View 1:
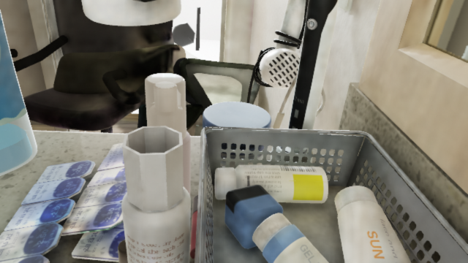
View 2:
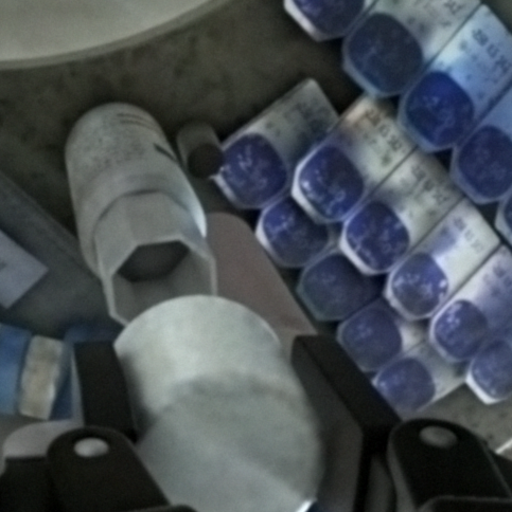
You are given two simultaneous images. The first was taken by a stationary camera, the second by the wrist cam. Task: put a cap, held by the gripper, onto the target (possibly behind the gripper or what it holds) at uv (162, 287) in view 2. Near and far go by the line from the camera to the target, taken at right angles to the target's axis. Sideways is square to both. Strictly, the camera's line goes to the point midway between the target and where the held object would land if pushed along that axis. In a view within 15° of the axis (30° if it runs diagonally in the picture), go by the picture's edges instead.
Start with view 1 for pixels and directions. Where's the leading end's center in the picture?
(134, 15)

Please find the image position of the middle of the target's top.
(153, 139)

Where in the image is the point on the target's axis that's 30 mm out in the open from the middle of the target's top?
(149, 78)

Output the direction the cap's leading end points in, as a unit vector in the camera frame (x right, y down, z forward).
[-0.04, 0.84, 0.53]

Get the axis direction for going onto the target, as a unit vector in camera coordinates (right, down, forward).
[-0.06, 0.88, 0.47]

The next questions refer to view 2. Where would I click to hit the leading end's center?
(192, 376)

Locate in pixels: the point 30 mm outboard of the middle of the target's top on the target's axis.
(182, 344)

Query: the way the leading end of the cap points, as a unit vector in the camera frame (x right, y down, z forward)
[-0.04, -0.39, 0.92]

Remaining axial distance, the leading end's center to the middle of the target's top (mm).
57 mm

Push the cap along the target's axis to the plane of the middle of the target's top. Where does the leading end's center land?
(150, 261)

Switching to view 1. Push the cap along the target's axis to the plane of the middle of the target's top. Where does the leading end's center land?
(144, 147)

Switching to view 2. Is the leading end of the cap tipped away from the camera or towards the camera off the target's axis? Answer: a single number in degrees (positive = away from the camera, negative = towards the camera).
4.3

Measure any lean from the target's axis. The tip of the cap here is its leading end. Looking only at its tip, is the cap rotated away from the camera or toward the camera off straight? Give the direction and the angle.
Away from the camera, 4.3°

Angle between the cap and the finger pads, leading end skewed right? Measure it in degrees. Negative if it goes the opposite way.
1.5

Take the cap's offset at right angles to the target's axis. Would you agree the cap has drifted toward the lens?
Yes

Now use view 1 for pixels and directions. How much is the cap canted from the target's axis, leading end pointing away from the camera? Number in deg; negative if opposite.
3.4

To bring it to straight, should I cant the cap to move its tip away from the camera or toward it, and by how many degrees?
Tip toward the camera, 3.4°

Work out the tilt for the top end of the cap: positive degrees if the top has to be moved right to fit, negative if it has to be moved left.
+2.5°

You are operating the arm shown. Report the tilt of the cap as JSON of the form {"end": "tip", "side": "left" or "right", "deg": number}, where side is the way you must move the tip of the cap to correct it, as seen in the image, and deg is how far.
{"end": "tip", "side": "left", "deg": 2.5}
